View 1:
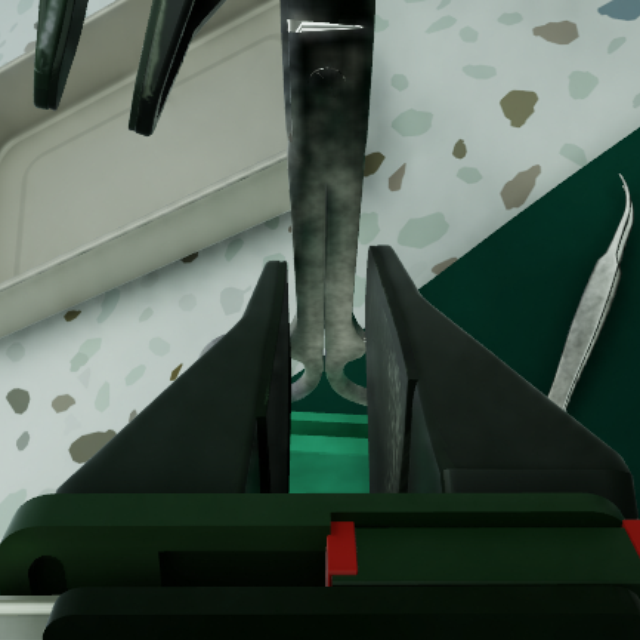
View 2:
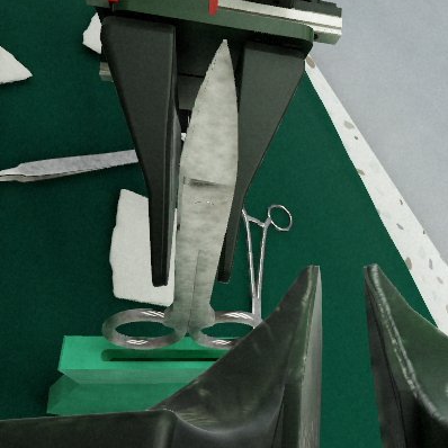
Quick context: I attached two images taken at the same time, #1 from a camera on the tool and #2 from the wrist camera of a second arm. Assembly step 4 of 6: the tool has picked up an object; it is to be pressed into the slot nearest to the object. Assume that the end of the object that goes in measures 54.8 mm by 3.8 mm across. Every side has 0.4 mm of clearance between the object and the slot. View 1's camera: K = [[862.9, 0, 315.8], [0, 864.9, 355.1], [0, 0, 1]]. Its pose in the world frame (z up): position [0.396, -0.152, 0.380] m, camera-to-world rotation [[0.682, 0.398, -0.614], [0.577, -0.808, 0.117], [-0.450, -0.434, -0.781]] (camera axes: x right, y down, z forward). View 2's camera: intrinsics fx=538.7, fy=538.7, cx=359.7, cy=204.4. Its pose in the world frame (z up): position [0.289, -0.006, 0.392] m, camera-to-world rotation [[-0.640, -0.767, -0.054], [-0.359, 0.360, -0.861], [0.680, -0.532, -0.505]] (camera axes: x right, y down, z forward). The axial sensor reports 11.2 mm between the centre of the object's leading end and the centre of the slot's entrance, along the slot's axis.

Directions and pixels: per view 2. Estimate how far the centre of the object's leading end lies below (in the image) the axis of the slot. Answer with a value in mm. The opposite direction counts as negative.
-1.7

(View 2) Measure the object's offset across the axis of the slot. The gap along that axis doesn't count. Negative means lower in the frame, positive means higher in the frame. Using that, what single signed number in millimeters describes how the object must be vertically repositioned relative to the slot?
-1.7 mm

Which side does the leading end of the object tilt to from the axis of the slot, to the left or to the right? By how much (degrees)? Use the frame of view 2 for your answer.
Left, 2.8°

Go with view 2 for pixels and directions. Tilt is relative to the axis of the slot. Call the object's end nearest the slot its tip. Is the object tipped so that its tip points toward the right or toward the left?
Its tip points toward the left.

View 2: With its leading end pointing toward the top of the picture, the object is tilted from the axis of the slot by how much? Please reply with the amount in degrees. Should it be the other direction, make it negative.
-11.0

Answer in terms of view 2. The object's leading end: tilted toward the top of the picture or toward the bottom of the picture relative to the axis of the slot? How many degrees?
Down, 11.0°

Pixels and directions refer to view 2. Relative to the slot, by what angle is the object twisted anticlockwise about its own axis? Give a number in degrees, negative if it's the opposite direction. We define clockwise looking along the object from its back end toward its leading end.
1.2
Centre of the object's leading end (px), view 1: x=324, y=403
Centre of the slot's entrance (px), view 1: x=331, y=429
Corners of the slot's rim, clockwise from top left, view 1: x=217, y=416, x=445, y=427, x=447, y=442, x=215, y=430
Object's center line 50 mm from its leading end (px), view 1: x=324, y=264
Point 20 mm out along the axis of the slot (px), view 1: x=338, y=372
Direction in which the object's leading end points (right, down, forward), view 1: [0.01, 0.55, 0.84]
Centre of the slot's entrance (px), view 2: x=178, y=355
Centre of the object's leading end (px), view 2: x=185, y=345
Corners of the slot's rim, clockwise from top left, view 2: x=101, y=349, x=252, y=349, x=251, y=361, x=99, y=361
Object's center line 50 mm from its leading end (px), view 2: x=194, y=282
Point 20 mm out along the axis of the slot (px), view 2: x=176, y=345
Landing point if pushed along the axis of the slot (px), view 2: x=186, y=351
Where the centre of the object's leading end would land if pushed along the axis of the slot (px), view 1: x=321, y=433
